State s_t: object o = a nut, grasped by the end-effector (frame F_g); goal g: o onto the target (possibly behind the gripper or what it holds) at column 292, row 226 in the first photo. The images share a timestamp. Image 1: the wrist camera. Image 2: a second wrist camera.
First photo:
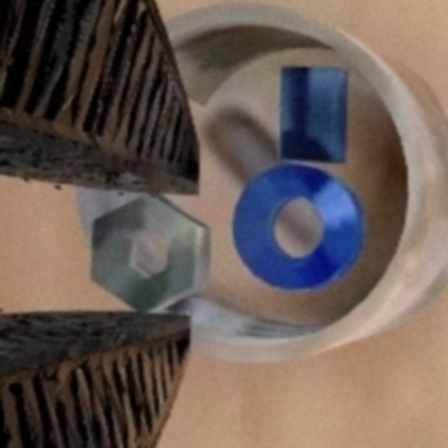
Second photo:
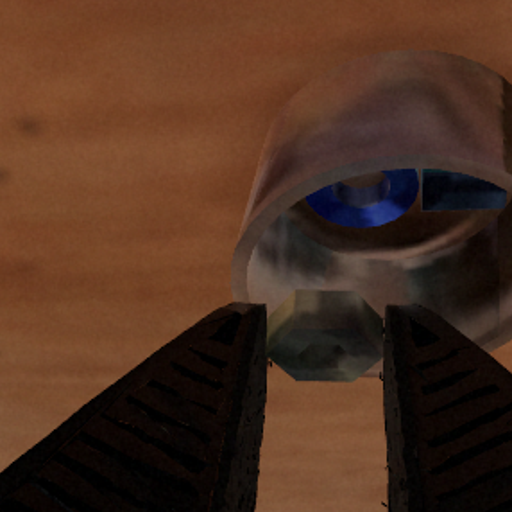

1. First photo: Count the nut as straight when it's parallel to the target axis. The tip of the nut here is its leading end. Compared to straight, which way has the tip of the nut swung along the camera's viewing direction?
Away from the camera
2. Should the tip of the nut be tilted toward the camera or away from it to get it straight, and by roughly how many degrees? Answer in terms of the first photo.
Toward the camera, 5°
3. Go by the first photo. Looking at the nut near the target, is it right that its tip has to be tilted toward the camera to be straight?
Yes
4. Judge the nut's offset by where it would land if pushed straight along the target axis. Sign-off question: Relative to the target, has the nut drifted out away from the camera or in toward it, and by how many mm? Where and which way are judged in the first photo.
Out away from the camera, 4.9 mm
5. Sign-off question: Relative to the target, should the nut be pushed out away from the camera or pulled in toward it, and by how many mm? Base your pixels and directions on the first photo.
In toward the camera, 4.9 mm
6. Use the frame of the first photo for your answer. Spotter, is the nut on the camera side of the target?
No
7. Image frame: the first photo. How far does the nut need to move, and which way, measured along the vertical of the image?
5.1 mm toward the top
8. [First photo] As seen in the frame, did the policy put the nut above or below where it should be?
Below
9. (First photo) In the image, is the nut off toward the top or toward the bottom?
Bottom
